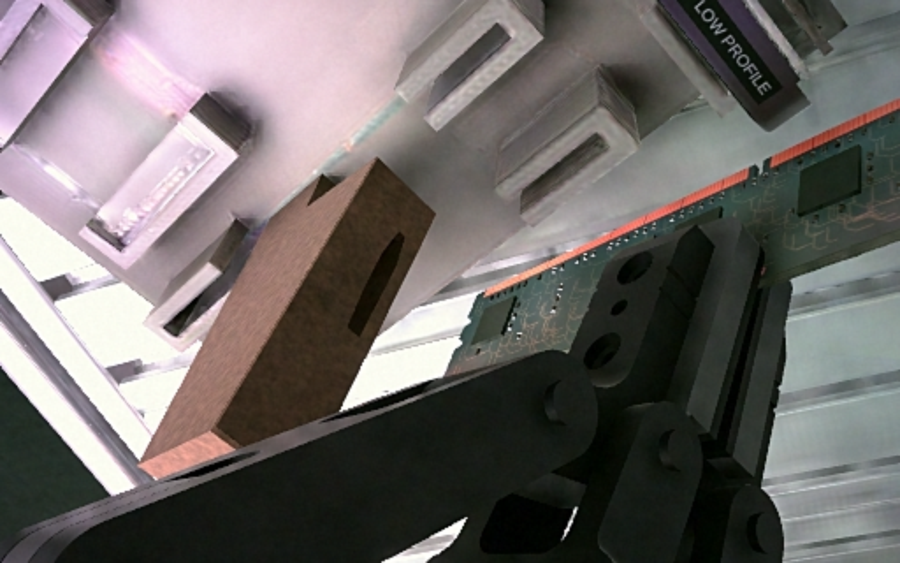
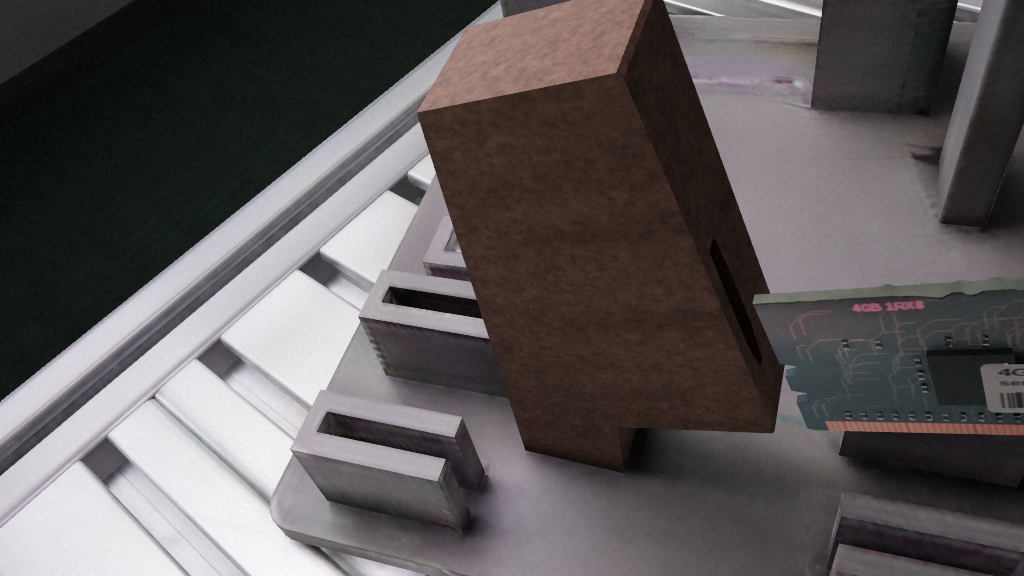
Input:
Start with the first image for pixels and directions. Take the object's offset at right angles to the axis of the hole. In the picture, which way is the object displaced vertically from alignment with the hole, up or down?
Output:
Down
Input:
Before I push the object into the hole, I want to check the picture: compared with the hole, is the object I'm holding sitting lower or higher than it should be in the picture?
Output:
lower
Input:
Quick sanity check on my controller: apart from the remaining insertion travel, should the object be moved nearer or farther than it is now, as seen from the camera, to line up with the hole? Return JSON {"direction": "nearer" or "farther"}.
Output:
{"direction": "nearer"}
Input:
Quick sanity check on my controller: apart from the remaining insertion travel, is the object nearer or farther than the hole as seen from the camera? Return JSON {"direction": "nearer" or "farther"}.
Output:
{"direction": "farther"}
